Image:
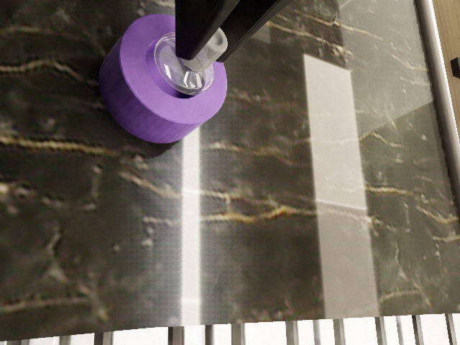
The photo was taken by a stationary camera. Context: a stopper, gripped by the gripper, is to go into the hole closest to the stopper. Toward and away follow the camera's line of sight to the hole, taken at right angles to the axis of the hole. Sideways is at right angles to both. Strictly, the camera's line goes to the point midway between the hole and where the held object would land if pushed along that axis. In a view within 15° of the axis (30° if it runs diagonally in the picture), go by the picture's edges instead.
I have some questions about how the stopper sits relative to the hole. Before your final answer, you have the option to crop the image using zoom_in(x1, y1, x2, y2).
zoom_in(120, 0, 260, 140)
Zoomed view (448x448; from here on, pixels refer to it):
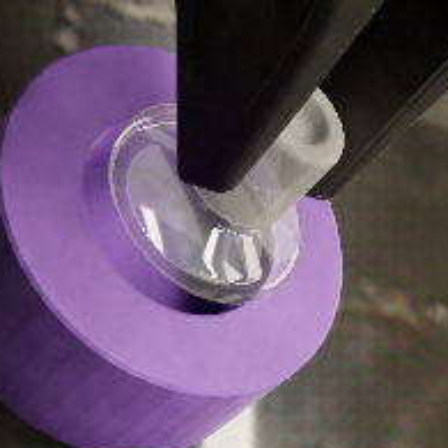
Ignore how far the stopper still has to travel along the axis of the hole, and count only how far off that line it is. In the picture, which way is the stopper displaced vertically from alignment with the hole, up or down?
Down
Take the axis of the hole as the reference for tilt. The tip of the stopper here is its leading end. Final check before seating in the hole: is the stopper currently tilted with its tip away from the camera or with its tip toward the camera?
It is tilted with its tip 8° toward the camera.
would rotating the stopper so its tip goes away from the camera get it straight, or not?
yes
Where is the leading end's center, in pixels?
x=197, y=212
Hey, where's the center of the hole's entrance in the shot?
x=180, y=215
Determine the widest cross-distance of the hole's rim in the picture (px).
223 px
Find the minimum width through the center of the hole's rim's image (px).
165 px
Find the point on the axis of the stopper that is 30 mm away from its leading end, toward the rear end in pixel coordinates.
x=299, y=116
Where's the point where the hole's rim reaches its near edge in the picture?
x=119, y=275
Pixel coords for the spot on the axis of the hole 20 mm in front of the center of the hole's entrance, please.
x=235, y=160
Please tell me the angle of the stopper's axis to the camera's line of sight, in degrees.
49°
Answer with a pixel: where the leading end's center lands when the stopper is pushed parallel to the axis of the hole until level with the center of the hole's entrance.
x=186, y=223
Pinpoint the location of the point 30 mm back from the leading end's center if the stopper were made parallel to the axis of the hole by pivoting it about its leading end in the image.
x=284, y=126
